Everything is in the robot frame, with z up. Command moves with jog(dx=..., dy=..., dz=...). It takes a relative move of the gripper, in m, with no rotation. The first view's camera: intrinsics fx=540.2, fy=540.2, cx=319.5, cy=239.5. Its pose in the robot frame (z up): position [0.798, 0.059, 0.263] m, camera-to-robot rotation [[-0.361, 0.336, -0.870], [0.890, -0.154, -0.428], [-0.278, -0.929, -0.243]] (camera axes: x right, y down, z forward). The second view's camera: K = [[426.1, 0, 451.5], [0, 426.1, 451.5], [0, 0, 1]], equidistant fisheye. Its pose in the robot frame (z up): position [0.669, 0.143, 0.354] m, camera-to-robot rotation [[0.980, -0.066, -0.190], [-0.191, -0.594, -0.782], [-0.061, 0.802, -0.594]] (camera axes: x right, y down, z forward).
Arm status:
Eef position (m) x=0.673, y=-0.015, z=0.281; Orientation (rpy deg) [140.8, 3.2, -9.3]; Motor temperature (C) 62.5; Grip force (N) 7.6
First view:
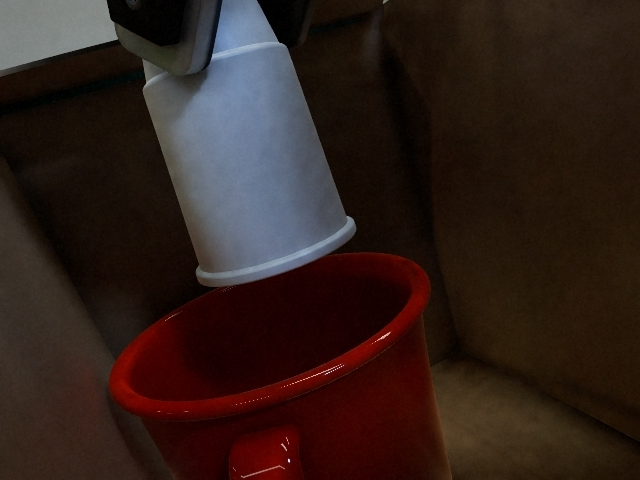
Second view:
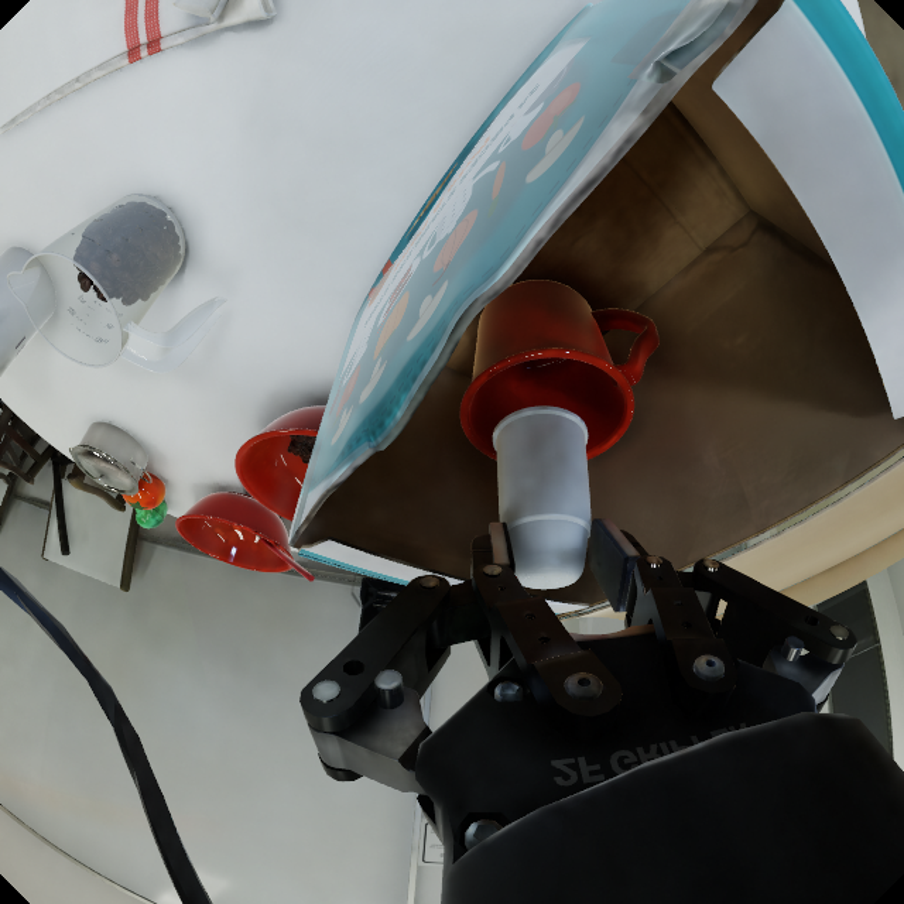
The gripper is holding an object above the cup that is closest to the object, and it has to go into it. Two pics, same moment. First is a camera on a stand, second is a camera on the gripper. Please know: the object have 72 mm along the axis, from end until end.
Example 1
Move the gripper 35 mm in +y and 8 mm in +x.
jog(dx=0.008, dy=0.035, dz=0.000)
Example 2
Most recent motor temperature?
62.5 C
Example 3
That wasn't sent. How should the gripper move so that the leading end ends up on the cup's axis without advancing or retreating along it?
jog(dx=0.005, dy=-0.006, dz=0.000)
